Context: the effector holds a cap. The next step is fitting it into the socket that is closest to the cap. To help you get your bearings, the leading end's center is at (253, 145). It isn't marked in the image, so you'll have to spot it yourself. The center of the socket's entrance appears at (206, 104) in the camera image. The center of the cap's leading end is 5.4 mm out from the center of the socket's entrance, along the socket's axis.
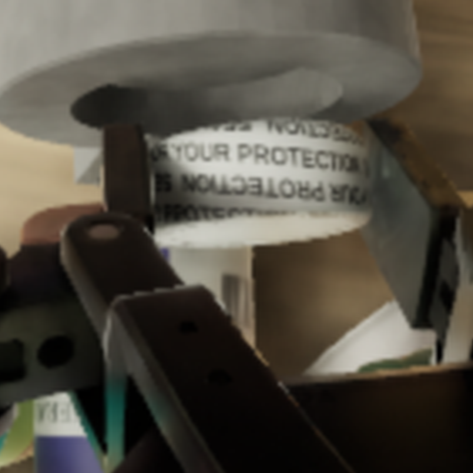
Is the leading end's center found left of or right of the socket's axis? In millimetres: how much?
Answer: right, 7.4 mm

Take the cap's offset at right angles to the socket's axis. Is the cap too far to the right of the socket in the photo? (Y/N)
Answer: Y

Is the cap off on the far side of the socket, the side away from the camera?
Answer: Yes

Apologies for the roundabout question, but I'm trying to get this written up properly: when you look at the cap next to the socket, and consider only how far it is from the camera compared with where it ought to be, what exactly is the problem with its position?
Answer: It's too far from the camera

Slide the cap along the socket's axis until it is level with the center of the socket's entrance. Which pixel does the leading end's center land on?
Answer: (250, 116)

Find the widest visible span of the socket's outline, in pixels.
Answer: 272 px

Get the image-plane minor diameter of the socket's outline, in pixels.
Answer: 69 px

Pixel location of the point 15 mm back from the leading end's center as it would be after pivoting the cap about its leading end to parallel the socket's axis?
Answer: (259, 230)

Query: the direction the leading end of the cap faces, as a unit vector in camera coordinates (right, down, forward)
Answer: [-0.03, -0.97, 0.25]

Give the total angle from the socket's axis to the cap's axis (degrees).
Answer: 1°

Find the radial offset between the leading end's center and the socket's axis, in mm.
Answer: 13.2 mm
